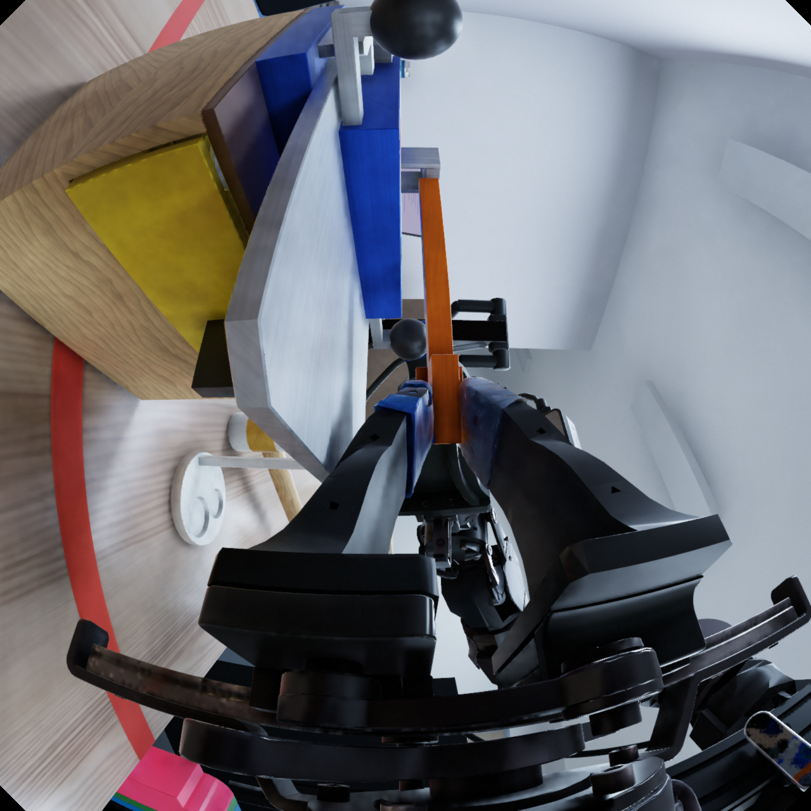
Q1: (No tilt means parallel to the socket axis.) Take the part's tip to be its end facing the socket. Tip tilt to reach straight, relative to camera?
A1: 16° away from the camera.
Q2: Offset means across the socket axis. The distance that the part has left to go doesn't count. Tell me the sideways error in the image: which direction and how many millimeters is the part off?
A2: Right, 7.3 mm
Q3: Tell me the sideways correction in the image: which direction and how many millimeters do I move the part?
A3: Left, 7.3 mm
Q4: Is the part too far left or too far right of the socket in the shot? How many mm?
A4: Right, 7.3 mm
